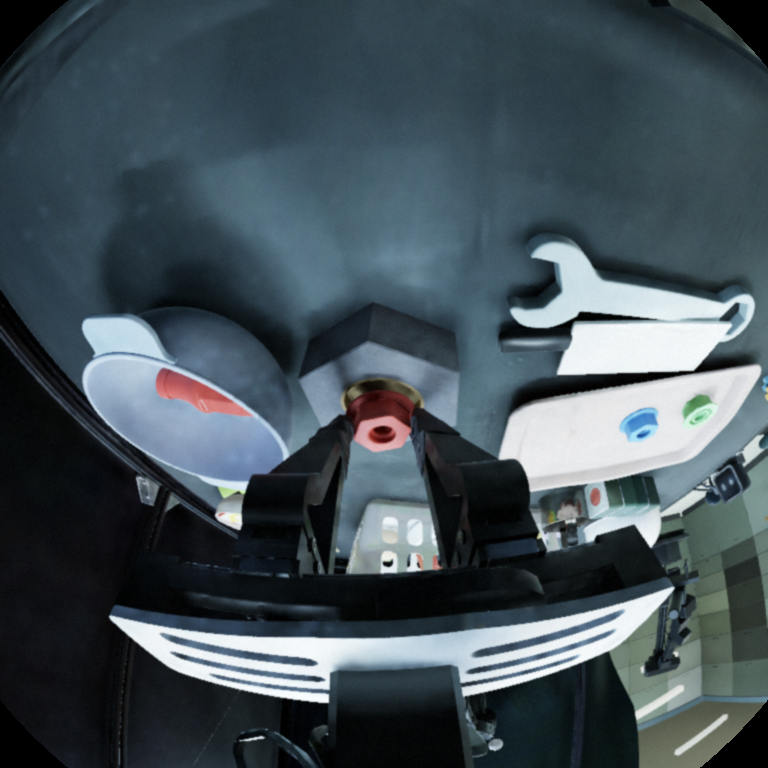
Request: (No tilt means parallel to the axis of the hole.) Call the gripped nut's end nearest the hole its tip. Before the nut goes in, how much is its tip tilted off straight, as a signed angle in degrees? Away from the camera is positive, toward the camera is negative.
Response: +9°

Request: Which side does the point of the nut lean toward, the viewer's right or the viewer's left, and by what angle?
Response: The viewer's left, 6°
